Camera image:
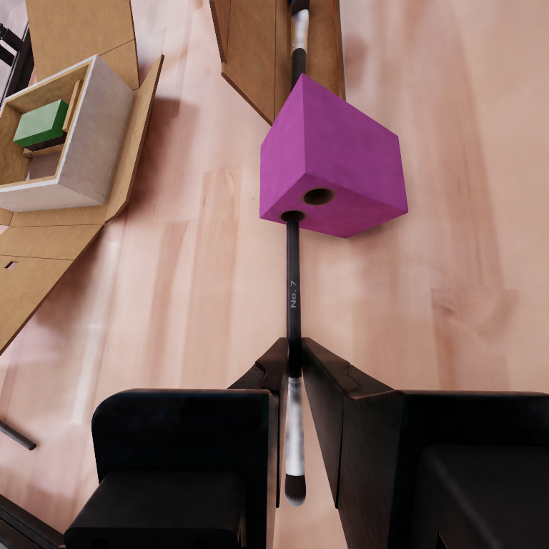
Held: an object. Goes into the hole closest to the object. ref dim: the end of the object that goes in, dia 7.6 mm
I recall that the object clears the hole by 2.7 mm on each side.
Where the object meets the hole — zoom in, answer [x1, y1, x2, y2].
[240, 180, 340, 280]
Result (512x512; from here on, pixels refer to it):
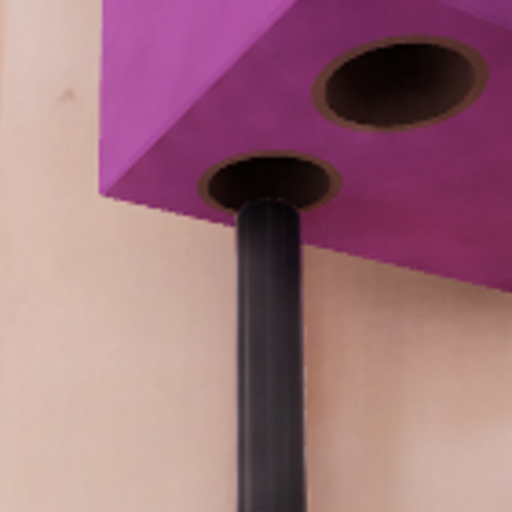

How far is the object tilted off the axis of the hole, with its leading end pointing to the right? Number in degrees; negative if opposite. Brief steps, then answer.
Leading end at (267, 202)
20 mm back along its center line: (269, 381)
If it were straight, that would be at (270, 380)
The difference has a component of 1.1 px to the left
At about 9.55 px/mm, that's 1.1 / 9.55 = 0.1 mm
Its rear end leans asin(0.1 / 20) = 0° that way
Final answer: 0

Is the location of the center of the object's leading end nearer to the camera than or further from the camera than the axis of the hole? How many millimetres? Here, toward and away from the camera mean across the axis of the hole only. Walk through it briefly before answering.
Leading end at (267, 202), hole at (269, 186)
Gap along the axis ≈ 0.2 mm
Pushed straight in, it lands at (267, 200)
Its miss has a component of 13.7 px further from the camera
Scale that way ≈ 4.32 px/mm
Offset = 13.7 / 4.32 = 3.2 mm
Final answer: Further, 3.2 mm

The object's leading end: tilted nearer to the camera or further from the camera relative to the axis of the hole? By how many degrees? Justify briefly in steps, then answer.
If it were straight, the object would be seen about 64° from end-on
It's seen about 66° from end-on
Its rear end leans 66 - 64 = 2° further from the camera, so its leading end points nearer to the camera
Final answer: Nearer, 2 degrees
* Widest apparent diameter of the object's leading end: 63 px
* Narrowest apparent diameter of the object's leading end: 26 px
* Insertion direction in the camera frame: [0.00, -0.98, 0.19]
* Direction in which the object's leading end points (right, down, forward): [0.00, -0.99, 0.16]
